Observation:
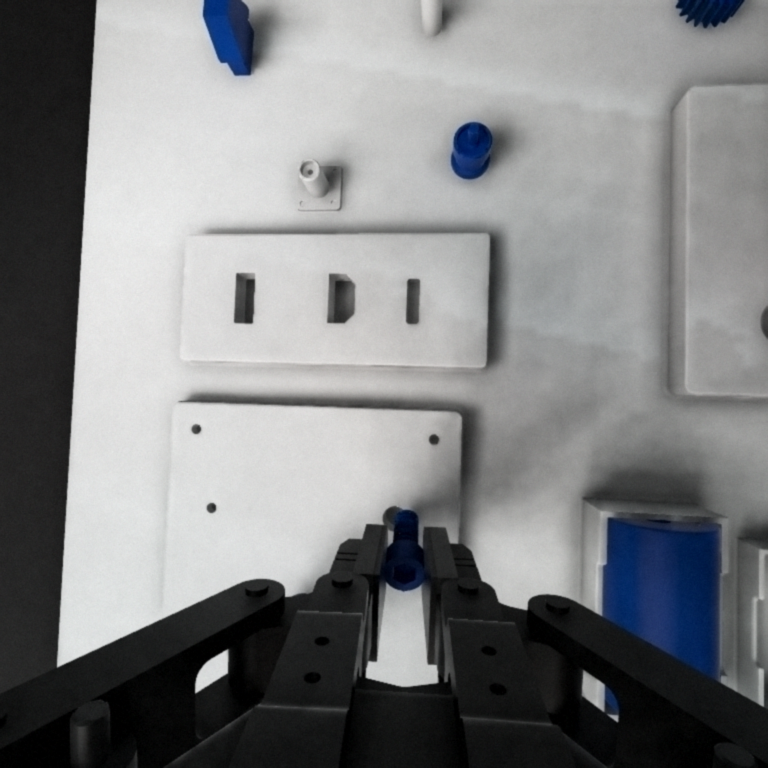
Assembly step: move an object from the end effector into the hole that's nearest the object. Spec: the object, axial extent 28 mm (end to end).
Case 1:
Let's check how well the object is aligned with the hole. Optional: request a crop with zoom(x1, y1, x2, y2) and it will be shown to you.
zoom(370, 500, 470, 600)
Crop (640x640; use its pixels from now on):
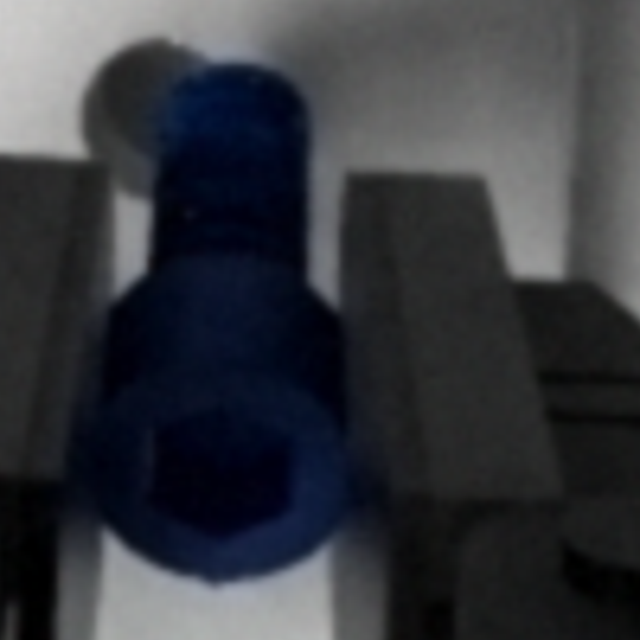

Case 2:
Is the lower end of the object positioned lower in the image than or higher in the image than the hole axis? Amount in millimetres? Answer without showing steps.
Higher, 1.4 mm

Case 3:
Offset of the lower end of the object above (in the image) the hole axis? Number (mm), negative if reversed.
1.4

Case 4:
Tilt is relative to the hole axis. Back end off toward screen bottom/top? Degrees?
Toward screen bottom, 21.3°

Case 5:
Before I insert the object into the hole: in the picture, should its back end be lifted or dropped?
Lifted

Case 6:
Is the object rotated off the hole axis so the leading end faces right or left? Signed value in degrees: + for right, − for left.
-2.0

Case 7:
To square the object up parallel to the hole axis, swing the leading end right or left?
Right
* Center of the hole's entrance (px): (161, 121)
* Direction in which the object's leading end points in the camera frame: [0.07, -0.32, 0.94]

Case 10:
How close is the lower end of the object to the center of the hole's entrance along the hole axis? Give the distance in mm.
Hard to tell from nearly end-on: about 2 to 22 mm. A look from the side would help.
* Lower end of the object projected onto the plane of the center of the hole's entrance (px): (241, 98)
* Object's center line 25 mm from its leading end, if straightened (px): (199, 243)
